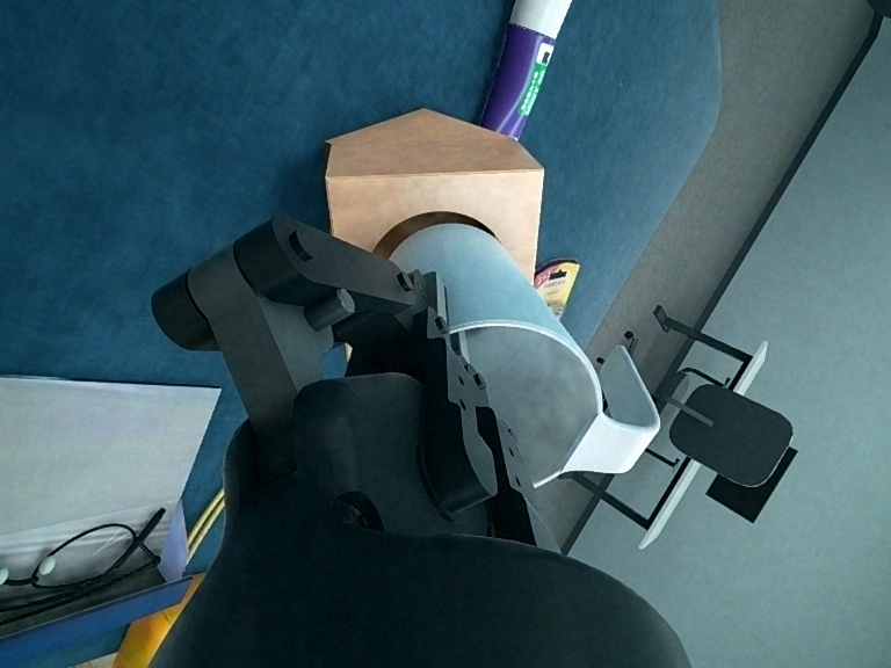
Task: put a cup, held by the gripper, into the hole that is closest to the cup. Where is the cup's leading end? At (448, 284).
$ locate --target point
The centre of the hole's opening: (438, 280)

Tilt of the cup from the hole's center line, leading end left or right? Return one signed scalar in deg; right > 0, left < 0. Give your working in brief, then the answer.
Leading end at (448, 284)
30 mm back along its center line: (456, 315)
If it were straight, that would be at (456, 316)
The difference has a component of 0.6 px left
At about 2.24 px/mm, that's 0.6 / 2.24 = 0.3 mm
Its tail end leans asin(0.3 / 30) = 1° that way, so its leading end points right
Answer: 1

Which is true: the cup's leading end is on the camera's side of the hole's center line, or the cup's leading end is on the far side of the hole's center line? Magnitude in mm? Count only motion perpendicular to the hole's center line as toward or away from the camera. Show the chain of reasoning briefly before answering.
Leading end at (448, 284), hole at (438, 280)
Gap along the axis ≈ 0.5 mm
Pushed straight in, it lands at (448, 284)
Its miss has a component of 6.1 px away from the camera
Scale that way ≈ 1.79 px/mm
Offset = 6.1 / 1.79 = 3.4 mm
Answer: Far side, 3.4 mm
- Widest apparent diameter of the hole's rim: 145 px
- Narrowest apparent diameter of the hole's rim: 128 px
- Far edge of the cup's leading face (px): (461, 337)
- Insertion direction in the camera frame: [-0.13, -0.54, 0.83]
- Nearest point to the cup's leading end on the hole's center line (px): (438, 281)
